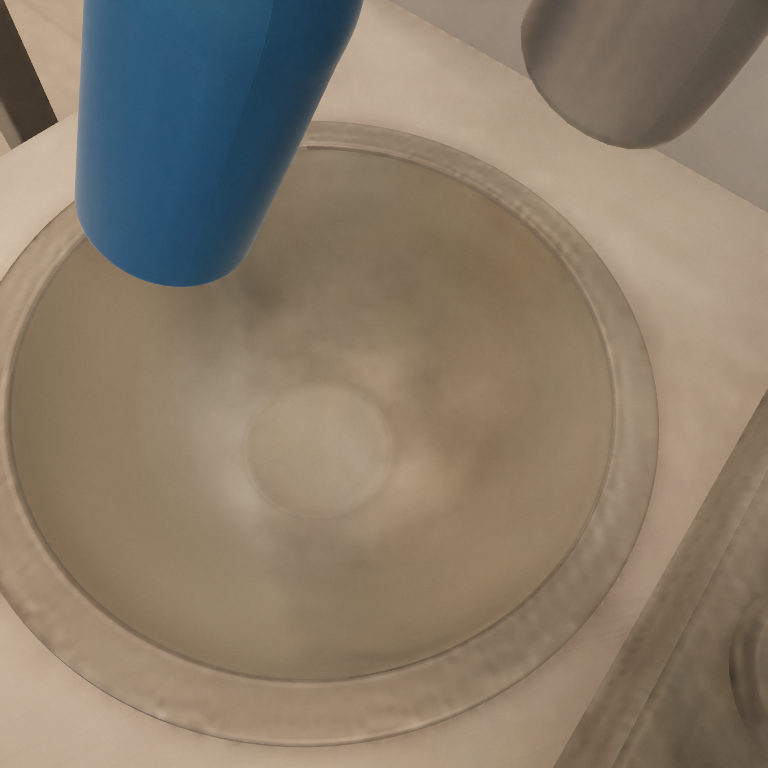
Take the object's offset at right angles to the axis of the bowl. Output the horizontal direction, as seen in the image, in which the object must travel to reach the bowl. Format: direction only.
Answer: right

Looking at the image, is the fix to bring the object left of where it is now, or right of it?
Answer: The fix is to bring it right.

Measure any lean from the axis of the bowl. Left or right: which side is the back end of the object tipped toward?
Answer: Right

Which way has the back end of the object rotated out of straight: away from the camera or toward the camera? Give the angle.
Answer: Toward the camera, 8°

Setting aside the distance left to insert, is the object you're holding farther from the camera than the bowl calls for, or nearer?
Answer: Farther

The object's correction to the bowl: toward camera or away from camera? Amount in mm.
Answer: Toward camera, 11.5 mm.

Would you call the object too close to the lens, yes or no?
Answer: No
